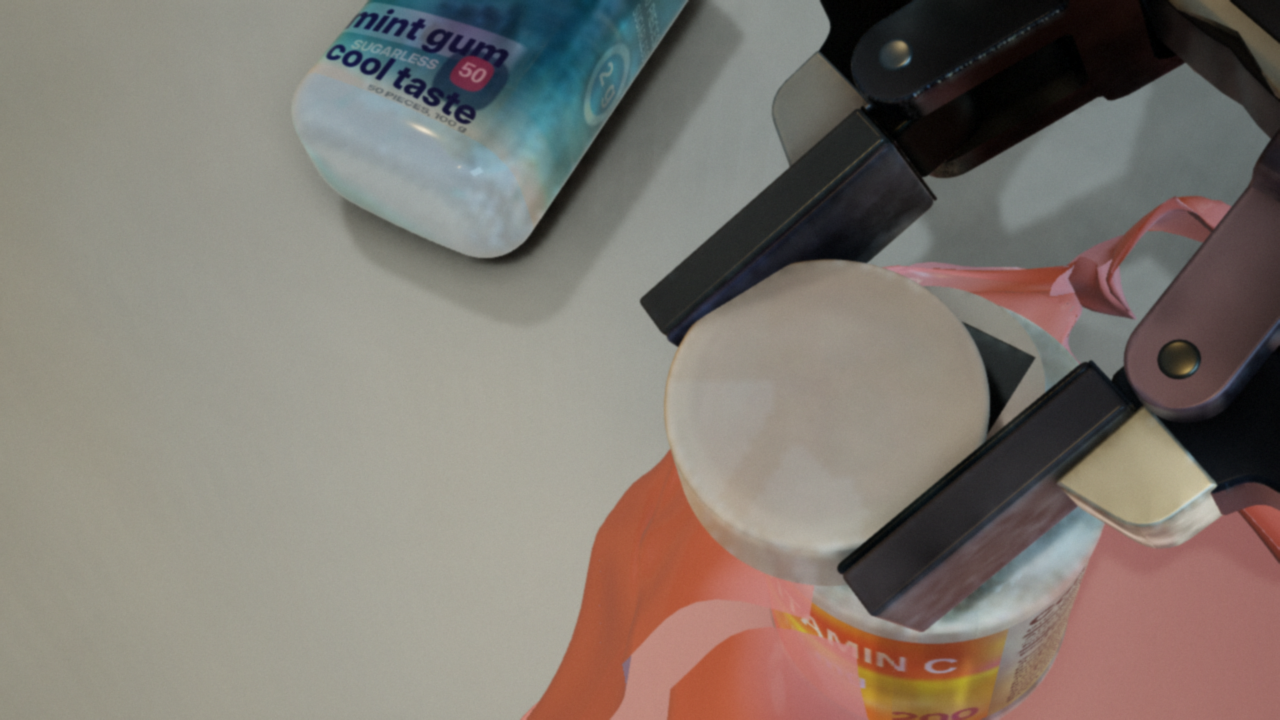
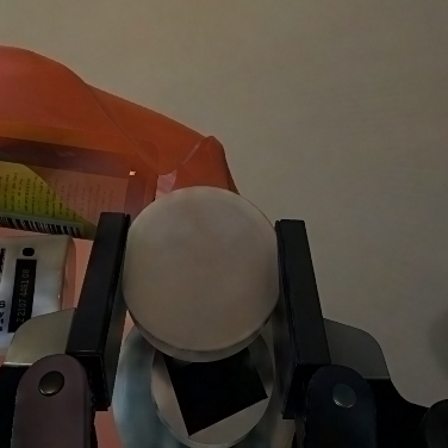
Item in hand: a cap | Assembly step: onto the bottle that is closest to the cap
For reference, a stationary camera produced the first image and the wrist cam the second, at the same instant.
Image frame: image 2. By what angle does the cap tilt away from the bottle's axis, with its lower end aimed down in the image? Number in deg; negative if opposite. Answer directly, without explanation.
1
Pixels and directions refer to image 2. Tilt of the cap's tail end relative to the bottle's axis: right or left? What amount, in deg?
0°
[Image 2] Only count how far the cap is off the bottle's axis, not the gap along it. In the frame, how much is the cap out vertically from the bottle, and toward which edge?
20 mm, toward the top edge
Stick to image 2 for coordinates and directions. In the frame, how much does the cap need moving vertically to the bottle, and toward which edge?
20 mm, toward the bottom edge
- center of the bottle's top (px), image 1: (930, 381)
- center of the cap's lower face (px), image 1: (827, 439)
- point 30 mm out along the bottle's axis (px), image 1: (938, 266)
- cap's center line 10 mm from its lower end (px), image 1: (824, 405)
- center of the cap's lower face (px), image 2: (201, 277)
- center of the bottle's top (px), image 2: (212, 371)
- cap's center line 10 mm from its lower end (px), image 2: (202, 264)
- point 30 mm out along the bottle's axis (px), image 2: (219, 350)
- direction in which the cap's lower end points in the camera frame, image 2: [-0.04, 0.59, 0.81]
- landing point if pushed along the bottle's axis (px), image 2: (199, 290)
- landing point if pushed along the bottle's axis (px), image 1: (830, 478)
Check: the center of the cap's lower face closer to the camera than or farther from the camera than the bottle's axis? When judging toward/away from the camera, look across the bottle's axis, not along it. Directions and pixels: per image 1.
closer
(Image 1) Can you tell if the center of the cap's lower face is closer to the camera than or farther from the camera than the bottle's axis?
closer
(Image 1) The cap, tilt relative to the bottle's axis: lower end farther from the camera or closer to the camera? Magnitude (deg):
1° farther
